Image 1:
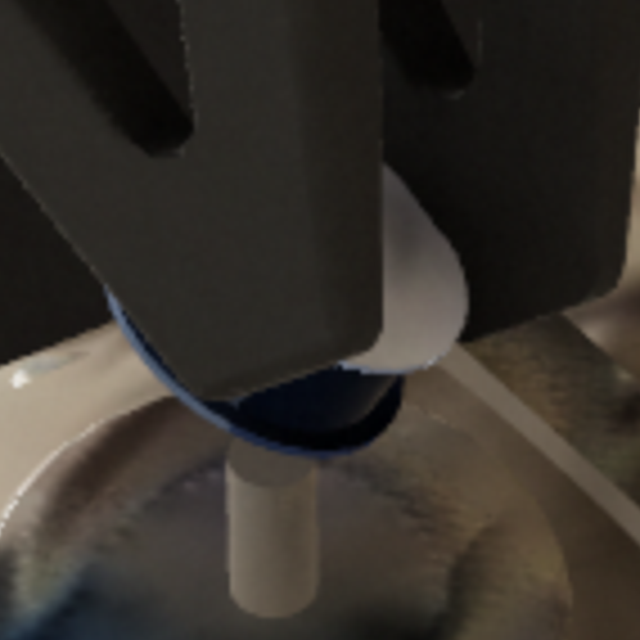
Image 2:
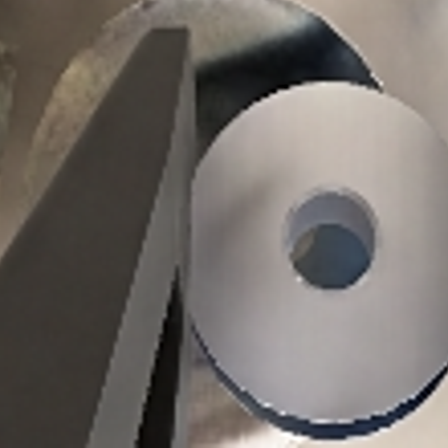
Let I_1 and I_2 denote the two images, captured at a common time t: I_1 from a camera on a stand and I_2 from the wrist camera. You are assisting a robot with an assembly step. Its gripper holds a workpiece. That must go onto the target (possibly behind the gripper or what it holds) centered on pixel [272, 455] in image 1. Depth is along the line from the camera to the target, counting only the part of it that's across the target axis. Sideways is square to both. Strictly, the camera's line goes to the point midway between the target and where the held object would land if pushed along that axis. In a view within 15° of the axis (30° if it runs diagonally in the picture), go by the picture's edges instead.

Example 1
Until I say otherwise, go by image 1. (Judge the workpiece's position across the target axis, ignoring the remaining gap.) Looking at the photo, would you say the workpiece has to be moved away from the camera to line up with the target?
No

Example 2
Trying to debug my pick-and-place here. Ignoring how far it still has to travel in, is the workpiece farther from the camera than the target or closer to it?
Farther

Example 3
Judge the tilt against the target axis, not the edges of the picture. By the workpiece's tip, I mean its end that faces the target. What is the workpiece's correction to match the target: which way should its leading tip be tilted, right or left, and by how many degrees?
Right, 30 degrees

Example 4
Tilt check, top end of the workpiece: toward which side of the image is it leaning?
Right

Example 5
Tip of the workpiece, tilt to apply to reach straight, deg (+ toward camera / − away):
-3°

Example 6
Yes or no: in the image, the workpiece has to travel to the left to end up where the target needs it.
No
